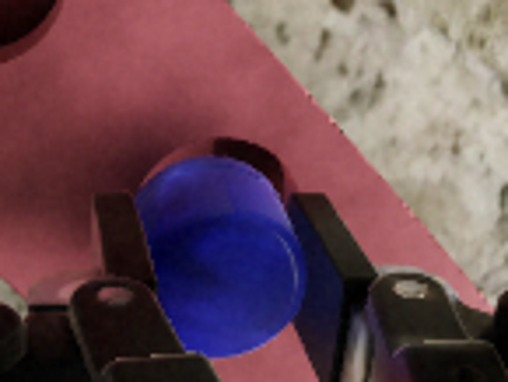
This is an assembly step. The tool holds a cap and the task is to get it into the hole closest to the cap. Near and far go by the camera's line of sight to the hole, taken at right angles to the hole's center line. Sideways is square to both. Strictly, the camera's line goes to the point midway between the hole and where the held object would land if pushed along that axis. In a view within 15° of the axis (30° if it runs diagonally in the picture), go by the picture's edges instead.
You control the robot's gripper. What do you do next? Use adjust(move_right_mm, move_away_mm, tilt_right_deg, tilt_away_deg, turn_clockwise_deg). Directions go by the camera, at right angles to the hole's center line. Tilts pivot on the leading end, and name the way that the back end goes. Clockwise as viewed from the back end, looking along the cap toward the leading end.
adjust(3.0, 3.5, 2, -4, 0)
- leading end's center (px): (203, 228)
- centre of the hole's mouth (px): (217, 220)
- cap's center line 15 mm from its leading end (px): (216, 270)
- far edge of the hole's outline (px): (246, 289)
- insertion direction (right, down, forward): [-0.07, -0.28, 0.96]
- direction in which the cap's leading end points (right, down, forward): [-0.06, -0.36, 0.93]
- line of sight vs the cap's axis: 31°
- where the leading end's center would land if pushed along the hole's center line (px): (196, 212)
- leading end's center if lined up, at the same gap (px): (224, 237)
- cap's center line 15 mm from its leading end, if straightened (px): (218, 263)
